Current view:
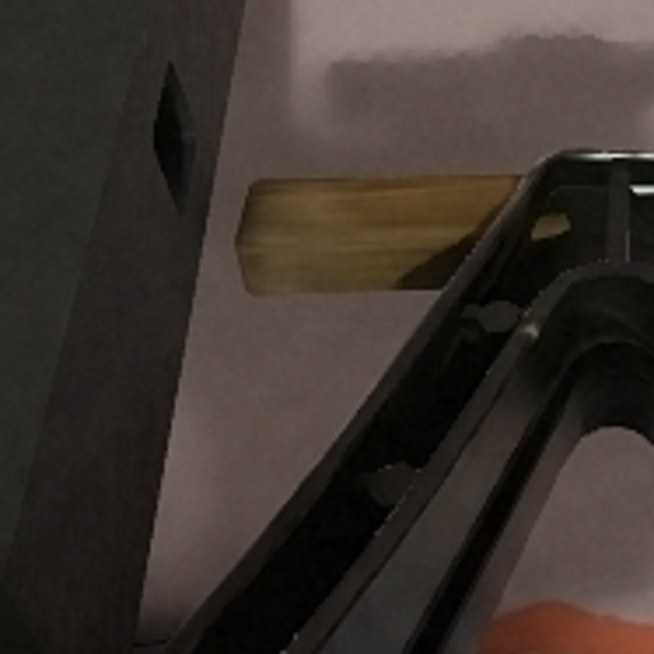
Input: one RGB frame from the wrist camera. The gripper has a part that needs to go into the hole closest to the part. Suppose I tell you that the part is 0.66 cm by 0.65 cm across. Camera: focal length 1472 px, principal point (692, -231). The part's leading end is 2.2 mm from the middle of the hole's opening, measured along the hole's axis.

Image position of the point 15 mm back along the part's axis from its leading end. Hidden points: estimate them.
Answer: (441, 232)

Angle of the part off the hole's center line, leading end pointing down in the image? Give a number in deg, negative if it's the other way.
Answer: -7

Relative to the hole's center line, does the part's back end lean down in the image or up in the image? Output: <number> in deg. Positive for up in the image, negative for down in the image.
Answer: -7

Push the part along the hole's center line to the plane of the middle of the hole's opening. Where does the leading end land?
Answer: (216, 241)

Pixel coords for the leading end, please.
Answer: (245, 237)

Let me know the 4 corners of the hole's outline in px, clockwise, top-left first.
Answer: (170, 54), (198, 136), (182, 223), (150, 140)

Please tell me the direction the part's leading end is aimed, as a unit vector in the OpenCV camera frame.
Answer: [-1.00, 0.00, -0.06]

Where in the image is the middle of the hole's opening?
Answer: (175, 138)

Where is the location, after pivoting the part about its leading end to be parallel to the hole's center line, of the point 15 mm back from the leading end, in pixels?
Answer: (440, 207)

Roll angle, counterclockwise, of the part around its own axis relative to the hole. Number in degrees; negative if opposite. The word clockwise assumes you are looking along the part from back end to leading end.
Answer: 0

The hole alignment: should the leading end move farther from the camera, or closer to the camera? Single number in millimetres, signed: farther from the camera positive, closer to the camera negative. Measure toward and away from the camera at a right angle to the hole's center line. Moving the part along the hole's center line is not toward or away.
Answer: -9

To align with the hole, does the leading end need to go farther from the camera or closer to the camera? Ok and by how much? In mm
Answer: Closer, 9 mm

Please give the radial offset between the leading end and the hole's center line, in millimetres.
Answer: 12 mm
